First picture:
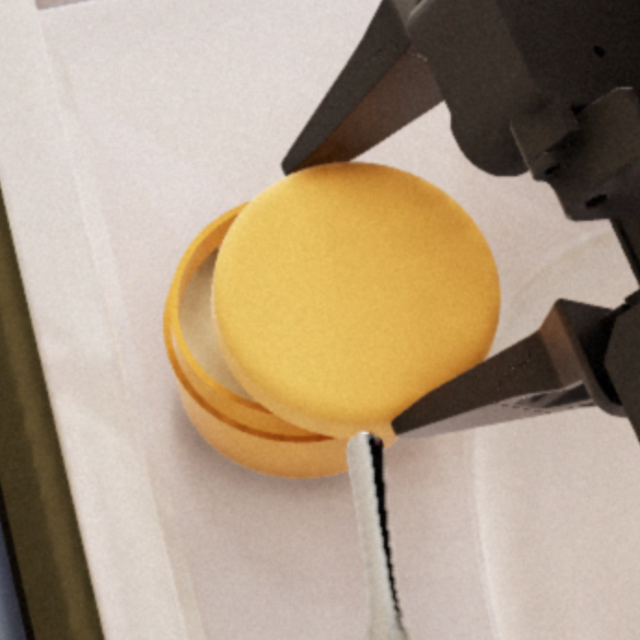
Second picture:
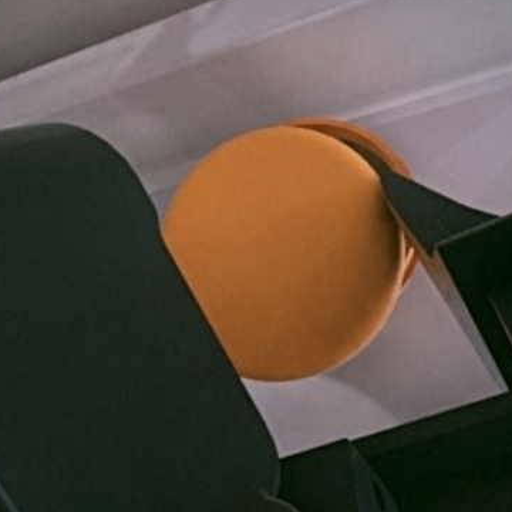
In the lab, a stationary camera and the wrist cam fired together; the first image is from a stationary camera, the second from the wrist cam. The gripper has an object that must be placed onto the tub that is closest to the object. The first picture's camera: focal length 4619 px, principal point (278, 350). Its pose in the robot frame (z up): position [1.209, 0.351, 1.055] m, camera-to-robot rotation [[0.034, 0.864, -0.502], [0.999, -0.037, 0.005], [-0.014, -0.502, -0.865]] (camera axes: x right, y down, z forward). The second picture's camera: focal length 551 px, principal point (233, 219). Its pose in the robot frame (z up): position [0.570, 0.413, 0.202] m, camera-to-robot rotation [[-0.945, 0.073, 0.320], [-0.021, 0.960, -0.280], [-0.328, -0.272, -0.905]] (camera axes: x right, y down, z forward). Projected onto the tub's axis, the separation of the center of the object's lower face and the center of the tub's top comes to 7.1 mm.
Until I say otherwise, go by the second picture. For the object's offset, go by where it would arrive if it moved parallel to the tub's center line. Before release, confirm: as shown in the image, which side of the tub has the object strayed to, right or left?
Left
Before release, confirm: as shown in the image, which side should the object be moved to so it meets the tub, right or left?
Right
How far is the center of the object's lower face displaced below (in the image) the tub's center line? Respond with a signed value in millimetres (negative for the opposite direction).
13.4
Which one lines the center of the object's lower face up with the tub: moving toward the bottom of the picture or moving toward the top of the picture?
Up
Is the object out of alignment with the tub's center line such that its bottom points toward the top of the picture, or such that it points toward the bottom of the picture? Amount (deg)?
4 deg up
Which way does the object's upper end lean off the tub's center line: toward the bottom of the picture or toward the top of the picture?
Down
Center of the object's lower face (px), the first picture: (354, 307)
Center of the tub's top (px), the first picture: (300, 302)
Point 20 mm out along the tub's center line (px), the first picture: (299, 262)
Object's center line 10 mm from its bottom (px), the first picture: (357, 291)
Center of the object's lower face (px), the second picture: (279, 253)
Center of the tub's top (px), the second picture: (304, 215)
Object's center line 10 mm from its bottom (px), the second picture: (267, 249)
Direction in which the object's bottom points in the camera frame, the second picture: [0.43, 0.19, 0.88]
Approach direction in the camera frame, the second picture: [0.33, 0.27, 0.90]
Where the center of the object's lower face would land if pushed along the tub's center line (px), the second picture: (285, 258)
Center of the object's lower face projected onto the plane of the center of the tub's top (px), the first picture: (354, 321)
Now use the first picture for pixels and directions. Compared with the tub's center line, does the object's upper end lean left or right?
Right
